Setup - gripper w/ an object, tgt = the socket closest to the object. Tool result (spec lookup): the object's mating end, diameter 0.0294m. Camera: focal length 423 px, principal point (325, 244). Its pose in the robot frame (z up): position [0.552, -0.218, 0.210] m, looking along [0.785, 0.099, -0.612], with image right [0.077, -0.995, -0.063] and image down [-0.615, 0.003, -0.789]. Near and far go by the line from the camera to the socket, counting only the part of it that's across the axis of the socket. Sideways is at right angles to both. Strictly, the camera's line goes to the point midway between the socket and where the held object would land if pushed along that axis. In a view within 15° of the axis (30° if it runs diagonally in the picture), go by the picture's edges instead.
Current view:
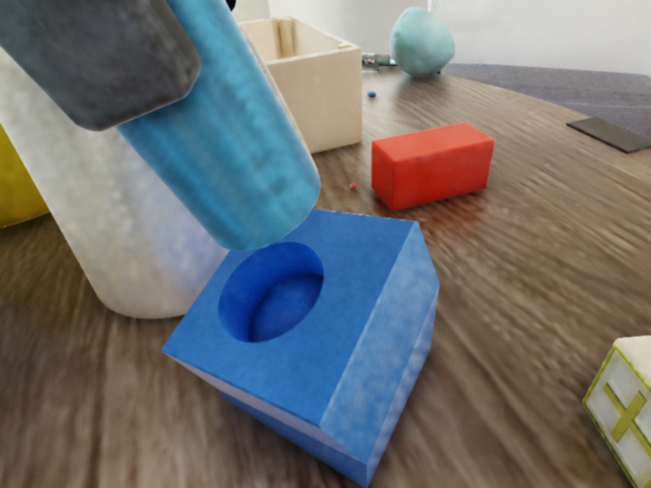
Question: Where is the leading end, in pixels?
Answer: (266, 205)
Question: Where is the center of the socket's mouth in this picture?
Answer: (269, 288)
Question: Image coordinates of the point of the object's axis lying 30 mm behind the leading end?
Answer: (191, 98)
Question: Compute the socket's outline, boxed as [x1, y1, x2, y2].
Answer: [218, 242, 323, 342]
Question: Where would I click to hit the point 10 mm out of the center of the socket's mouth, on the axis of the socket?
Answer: (251, 267)
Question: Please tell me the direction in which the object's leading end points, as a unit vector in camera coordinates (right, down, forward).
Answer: [0.39, 0.63, 0.67]
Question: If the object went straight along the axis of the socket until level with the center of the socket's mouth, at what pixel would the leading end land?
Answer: (305, 260)
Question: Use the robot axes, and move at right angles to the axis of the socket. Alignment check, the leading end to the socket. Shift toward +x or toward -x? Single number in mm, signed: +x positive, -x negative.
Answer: -6.4
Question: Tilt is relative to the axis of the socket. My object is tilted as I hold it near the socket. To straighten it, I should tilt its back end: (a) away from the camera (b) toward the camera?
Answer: b
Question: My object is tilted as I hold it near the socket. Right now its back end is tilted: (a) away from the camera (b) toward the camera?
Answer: a
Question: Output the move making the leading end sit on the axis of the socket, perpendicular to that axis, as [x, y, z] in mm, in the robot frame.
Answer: [-6.4, 9.8, -4.6]
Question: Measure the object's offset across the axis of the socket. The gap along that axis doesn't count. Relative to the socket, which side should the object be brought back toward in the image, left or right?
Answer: Left
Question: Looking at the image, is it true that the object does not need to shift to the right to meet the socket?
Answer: Yes
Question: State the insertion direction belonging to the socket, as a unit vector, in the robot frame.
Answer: [0.20, -0.31, -0.93]
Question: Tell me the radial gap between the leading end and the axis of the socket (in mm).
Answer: 12.6 mm
